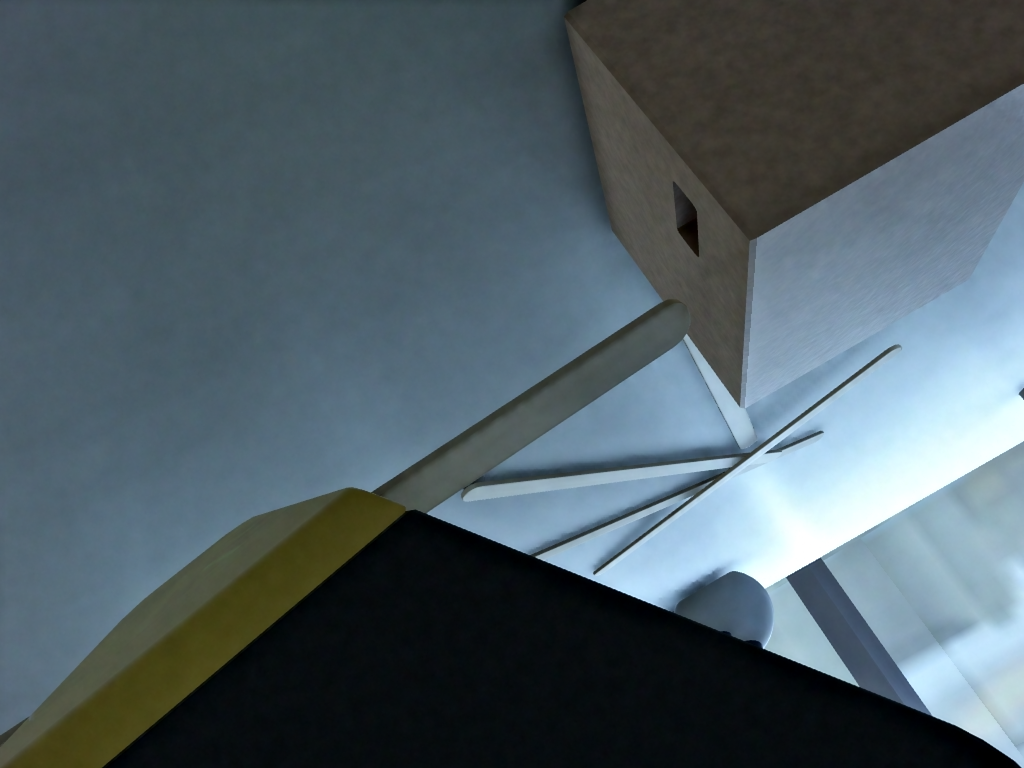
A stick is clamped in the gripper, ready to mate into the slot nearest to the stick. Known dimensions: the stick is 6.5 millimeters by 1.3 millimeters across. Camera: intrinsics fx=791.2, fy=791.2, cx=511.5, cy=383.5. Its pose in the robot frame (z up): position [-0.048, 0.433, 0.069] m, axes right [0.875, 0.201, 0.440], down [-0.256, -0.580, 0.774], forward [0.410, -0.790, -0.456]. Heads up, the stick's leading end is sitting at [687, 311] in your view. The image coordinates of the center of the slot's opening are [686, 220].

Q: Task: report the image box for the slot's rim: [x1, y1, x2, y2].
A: [672, 178, 699, 259]
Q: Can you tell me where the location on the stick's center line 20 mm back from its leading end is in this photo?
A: [549, 403]
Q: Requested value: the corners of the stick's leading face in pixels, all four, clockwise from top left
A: [680, 291], [687, 296], [694, 331], [687, 326]
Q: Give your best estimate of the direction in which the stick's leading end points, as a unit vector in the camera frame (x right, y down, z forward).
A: [0.82, -0.54, 0.18]
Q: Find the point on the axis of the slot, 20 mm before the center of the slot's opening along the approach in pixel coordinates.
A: [527, 313]
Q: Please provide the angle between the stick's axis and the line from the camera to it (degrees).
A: 67
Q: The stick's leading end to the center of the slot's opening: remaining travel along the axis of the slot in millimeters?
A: 3 mm
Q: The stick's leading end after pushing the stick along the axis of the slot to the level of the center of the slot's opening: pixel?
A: [711, 298]
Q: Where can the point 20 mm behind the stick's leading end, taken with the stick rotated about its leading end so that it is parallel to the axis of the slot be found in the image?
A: [541, 396]
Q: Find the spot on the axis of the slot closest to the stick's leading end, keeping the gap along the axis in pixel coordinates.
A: [660, 235]
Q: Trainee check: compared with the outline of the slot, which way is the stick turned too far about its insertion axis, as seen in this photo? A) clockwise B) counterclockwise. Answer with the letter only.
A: B
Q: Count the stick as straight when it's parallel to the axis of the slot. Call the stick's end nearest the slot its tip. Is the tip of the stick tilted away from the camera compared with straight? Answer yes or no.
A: yes
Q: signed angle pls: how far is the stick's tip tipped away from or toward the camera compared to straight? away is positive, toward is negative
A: +11°
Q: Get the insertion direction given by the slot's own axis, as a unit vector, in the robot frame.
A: [0.88, 0.48, 0.00]
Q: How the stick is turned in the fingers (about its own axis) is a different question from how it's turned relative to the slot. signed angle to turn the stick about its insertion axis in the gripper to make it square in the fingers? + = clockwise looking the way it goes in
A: +10°
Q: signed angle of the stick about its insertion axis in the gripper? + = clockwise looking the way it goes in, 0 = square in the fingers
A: -10°
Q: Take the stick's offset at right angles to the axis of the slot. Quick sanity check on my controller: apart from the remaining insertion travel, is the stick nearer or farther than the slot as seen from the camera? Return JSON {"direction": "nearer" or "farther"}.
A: {"direction": "farther"}
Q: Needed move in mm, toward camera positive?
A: 7 mm
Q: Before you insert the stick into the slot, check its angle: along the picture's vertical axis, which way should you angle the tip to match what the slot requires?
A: Down
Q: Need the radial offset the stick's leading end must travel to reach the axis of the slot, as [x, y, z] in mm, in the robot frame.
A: [-5.1, 9.4, -4.5]
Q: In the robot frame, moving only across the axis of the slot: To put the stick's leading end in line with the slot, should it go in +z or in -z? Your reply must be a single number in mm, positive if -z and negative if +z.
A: 5
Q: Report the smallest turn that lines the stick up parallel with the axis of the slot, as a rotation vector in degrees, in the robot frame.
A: [4, -7, 9]
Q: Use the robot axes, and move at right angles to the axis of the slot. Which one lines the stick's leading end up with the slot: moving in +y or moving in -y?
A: +y
